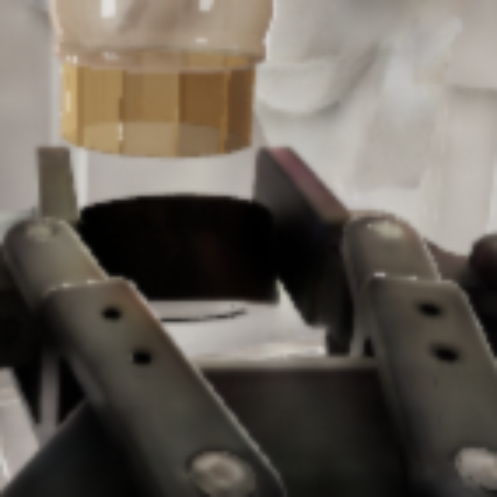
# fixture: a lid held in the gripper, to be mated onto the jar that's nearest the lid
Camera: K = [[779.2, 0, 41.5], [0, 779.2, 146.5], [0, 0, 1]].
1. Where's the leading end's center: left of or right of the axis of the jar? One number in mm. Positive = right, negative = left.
2.4
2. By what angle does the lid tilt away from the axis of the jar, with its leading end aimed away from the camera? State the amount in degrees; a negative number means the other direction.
30
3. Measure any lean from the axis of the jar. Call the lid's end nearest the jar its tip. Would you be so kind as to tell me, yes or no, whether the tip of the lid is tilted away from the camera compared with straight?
Yes
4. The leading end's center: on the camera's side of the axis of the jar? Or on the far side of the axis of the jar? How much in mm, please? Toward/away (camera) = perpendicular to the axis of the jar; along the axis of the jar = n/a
Hard to tell from this view: somewhere between 8.0 mm to the camera's side and 8.0 mm to the far side. A closer look or another angle would help.
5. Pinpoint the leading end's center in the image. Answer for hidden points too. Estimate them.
[164, 220]
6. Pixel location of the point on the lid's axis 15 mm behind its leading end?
[168, 291]
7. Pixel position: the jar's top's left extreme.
[62, 134]
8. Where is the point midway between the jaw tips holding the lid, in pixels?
[159, 184]
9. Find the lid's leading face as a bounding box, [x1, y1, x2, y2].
[62, 193, 271, 241]
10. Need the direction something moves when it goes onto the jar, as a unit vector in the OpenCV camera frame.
[0.00, -0.98, -0.21]
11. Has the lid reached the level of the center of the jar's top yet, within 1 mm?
No
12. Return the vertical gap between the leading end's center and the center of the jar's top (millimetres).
18.7 mm
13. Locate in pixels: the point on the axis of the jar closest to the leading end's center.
[153, 224]
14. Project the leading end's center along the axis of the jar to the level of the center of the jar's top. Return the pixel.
[167, 134]
